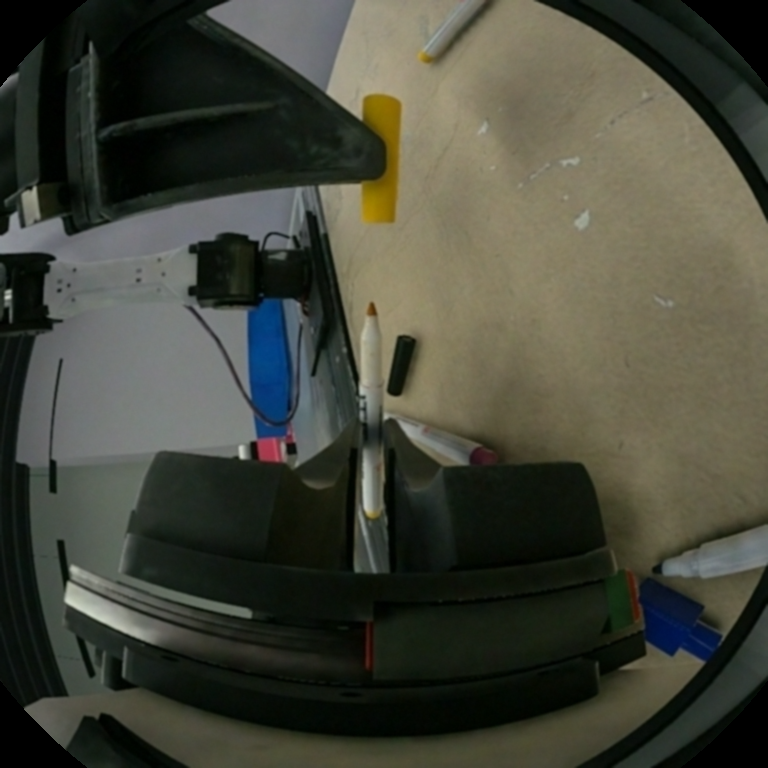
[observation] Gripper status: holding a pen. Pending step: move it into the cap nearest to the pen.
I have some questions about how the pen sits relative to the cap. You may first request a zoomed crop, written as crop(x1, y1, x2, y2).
crop(260, 170, 490, 400)
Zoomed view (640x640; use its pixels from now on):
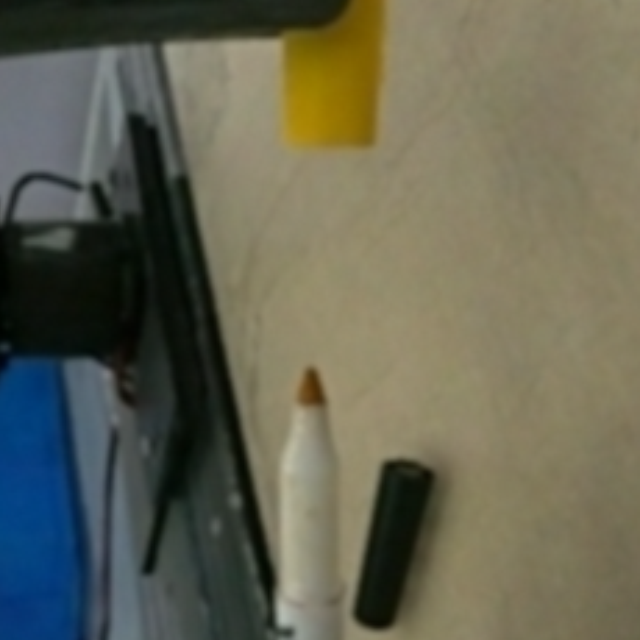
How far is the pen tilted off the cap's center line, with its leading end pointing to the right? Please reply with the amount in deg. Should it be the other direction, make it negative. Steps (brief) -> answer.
Leading end at (311, 367)
30 mm back along its center line: (311, 565)
If it were straight, that would be at (309, 576)
The difference has a component of 1.8 px to the right
At about 7.25 px/mm, that's 1.8 / 7.25 = 0.2 mm
Its back end leans asin(0.2 / 30) = 0° that way
So: 0
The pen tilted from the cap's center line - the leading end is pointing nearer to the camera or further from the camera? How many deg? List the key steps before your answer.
Leading end at (311, 367)
30 mm back along its center line: (311, 565)
If it were straight, that would be at (309, 576)
The difference has a component of 9.7 px further from the camera
At about 3.79 px/mm, that's 9.7 / 3.79 = 2.6 mm
Its back end leans asin(2.6 / 30) = 5° that way, so its leading end points nearer to the camera
So: 5° nearer
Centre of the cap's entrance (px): (329, 144)
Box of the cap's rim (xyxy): [289, 140, 370, 147]
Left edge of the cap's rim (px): (288, 143)
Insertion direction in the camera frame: [0.03, -0.84, -0.54]
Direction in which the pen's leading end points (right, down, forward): [0.02, -0.79, -0.61]
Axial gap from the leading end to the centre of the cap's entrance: 27.1 mm
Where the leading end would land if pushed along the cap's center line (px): (314, 145)
